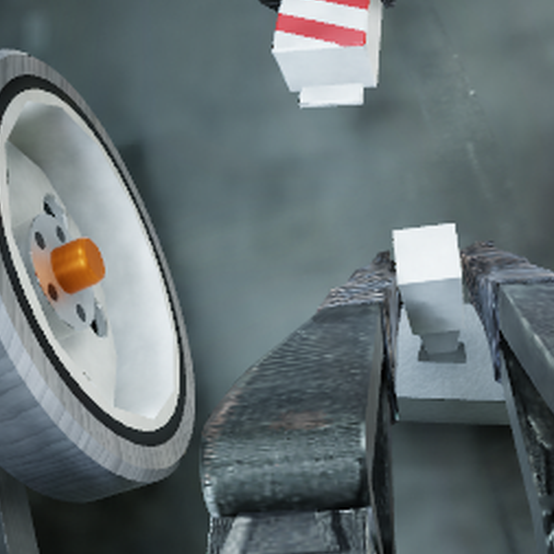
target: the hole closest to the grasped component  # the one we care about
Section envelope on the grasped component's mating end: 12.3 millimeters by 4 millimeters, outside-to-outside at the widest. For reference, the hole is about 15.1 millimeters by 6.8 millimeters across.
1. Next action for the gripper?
Roll the grasped component 10 degrees clockwise, as seen from its top. Move the grasped component 2 mm to the far side. Then guide it straight in.
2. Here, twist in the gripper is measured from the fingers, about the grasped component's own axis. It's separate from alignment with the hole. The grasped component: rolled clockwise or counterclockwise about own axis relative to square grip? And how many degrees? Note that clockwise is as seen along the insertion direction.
0 degrees
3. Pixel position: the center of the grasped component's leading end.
[441, 346]
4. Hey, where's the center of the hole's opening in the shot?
[442, 352]
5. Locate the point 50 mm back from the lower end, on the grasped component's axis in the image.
[431, 282]
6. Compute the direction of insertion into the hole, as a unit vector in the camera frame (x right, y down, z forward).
[0.11, 0.44, 0.89]
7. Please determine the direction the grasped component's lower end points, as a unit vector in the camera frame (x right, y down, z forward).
[0.08, 0.45, 0.89]
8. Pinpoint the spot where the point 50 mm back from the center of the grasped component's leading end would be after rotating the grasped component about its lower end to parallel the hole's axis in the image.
[425, 284]
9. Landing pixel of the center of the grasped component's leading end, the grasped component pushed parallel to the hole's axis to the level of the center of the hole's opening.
[444, 357]
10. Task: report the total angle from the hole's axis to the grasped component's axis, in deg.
1 degree
